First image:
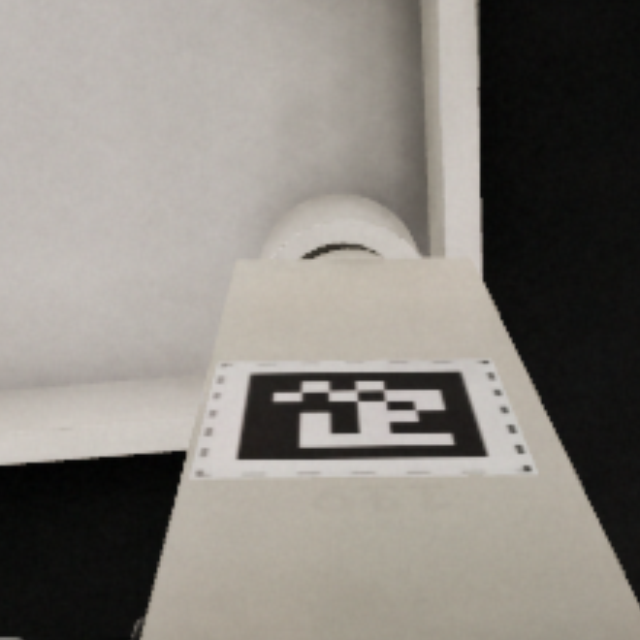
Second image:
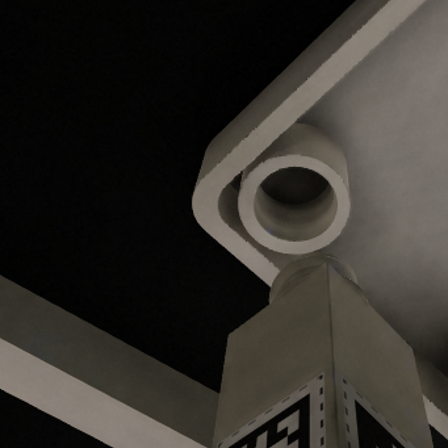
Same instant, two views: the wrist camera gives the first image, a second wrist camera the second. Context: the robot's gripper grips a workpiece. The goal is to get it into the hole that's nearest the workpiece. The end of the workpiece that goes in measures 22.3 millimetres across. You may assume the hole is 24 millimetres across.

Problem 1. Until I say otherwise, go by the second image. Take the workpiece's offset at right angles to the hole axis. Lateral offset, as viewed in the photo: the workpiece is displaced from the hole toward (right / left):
Right

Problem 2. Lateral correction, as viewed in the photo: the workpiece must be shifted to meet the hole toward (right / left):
Left

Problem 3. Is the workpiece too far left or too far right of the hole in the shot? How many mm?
Right, 6.3 mm

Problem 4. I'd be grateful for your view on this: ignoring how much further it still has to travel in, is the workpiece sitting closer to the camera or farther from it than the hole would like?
farther

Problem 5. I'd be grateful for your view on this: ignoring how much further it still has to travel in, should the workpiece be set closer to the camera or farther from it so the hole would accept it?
closer

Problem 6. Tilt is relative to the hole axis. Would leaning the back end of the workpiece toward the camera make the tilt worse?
Yes

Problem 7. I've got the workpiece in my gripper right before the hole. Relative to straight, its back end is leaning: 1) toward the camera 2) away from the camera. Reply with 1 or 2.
1

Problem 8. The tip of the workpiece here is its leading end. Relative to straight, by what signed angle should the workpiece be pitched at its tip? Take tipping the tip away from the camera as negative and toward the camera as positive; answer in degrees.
+1.7°
